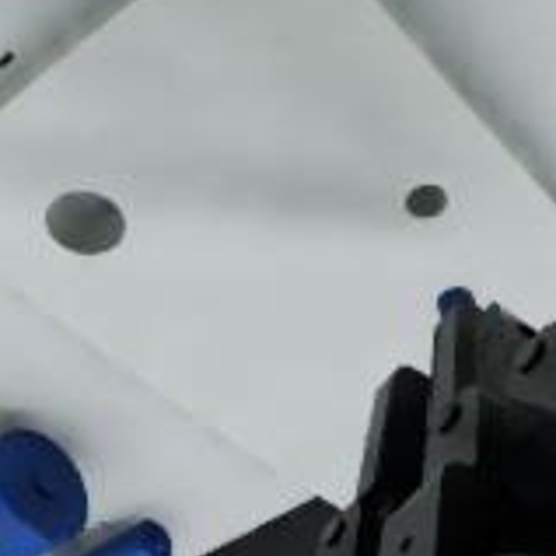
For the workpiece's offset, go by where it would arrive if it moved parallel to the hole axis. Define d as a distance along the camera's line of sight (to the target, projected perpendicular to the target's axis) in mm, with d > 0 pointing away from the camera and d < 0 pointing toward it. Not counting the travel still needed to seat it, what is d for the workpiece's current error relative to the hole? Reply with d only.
10.0
